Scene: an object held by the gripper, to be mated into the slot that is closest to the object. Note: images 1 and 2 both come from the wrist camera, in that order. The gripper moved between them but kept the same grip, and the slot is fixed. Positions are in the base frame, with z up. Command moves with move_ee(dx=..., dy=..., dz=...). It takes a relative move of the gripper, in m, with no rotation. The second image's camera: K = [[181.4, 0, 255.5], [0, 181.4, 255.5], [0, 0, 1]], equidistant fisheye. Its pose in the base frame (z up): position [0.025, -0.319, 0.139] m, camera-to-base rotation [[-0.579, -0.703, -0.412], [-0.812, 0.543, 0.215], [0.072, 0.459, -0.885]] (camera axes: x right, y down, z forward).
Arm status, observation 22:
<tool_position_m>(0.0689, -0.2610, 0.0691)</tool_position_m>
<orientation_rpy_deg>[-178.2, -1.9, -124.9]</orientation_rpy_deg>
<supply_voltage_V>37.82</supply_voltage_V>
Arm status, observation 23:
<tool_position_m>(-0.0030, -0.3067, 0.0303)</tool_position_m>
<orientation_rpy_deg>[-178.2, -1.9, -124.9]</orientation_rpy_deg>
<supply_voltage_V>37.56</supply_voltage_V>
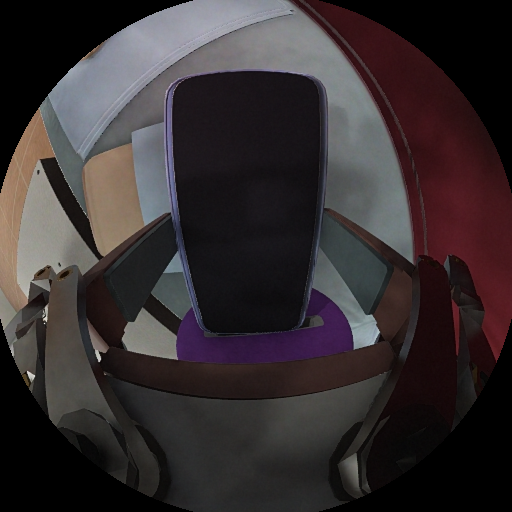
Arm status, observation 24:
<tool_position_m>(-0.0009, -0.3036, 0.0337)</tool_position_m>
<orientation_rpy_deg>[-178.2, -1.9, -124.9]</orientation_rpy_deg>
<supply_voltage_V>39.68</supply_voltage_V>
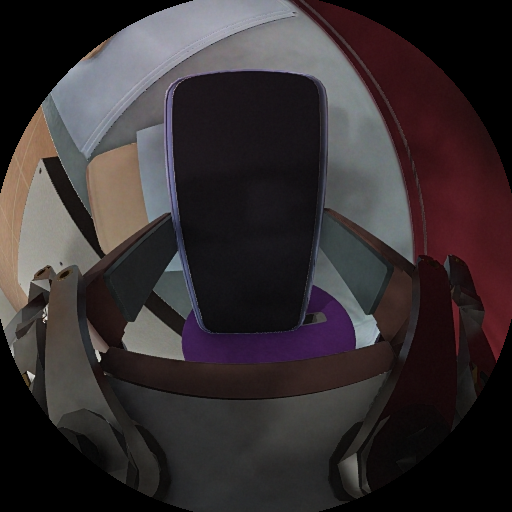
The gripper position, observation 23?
(-0.0030, -0.3067, 0.0303)

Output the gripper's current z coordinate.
0.0337 m
